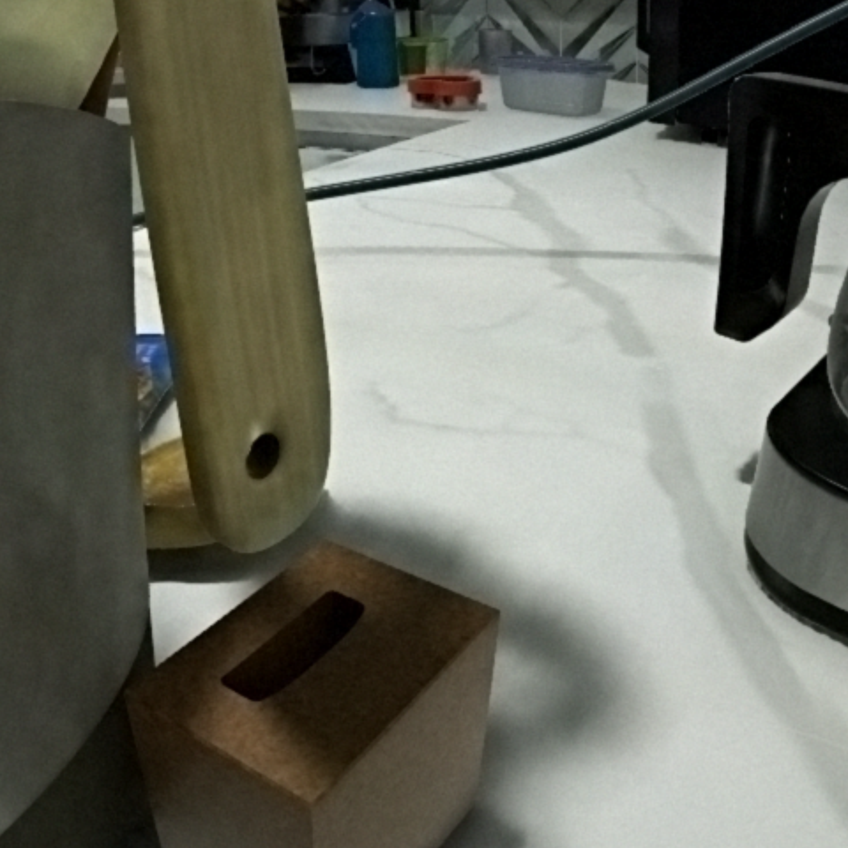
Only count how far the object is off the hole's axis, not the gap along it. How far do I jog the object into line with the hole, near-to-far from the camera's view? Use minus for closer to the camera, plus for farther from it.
-4.1 mm
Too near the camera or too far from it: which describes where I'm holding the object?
Too far from it.
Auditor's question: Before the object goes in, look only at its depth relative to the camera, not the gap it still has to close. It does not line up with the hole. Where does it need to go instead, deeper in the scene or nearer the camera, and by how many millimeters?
Nearer the camera, 4.1 mm
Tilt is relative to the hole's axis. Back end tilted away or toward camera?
toward
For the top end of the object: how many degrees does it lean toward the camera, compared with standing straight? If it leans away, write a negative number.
+3°
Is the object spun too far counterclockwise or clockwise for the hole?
Clockwise
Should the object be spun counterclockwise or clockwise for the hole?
Counterclockwise
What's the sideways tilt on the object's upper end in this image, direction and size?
Left, 2°
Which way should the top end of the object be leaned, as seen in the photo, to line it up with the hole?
Right
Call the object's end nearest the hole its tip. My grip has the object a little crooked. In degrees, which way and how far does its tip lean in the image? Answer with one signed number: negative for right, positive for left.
-2°
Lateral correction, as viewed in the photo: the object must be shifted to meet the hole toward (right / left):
Right
